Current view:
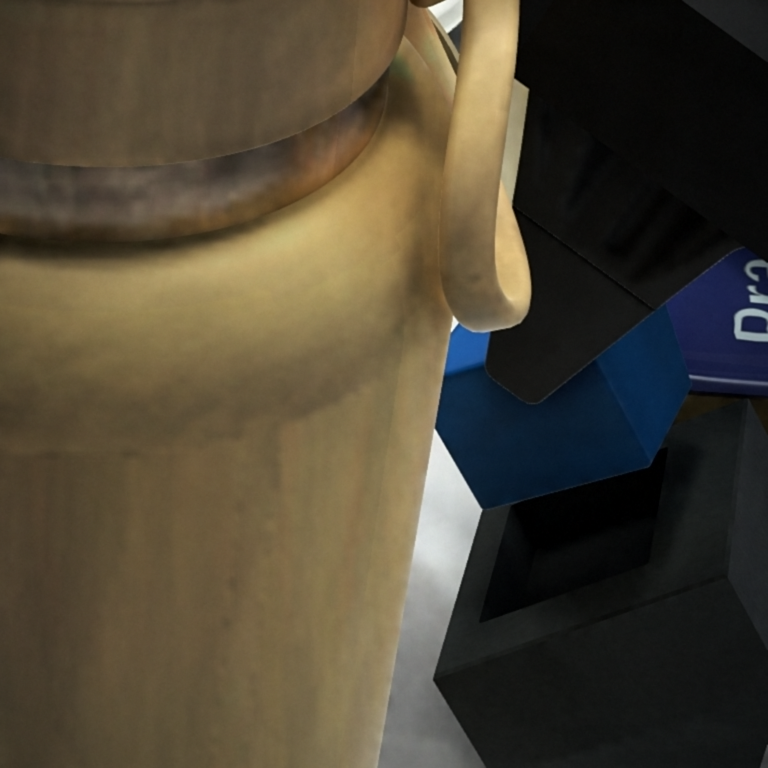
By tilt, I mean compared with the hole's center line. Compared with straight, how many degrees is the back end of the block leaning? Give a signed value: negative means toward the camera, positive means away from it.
+5°

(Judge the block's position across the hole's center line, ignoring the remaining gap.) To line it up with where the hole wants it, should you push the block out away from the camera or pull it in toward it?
Push out

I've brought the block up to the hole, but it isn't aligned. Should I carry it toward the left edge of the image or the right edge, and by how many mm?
The left edge, 9.8 mm

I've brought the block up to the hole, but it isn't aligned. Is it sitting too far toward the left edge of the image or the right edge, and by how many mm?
The right edge, 9.8 mm

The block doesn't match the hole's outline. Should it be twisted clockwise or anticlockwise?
anticlockwise

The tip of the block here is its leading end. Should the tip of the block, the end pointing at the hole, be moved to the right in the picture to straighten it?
Yes
